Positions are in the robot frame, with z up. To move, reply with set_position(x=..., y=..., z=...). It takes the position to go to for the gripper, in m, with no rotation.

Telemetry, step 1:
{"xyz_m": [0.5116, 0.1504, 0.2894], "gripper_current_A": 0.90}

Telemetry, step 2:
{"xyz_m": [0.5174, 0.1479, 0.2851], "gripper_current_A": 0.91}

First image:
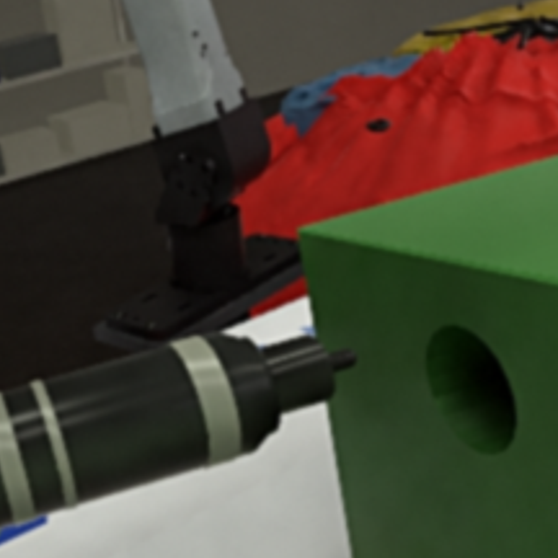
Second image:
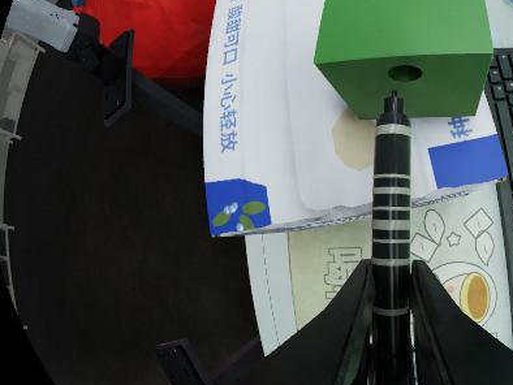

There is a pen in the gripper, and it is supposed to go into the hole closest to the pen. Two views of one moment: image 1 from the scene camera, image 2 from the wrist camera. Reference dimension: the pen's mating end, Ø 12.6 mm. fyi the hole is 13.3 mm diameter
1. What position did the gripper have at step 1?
[0.5116, 0.1504, 0.2894]

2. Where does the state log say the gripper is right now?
[0.5174, 0.1479, 0.2851]

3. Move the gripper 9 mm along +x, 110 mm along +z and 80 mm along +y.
set_position(x=0.5264, y=0.2279, z=0.3951)

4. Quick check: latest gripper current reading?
0.91 A
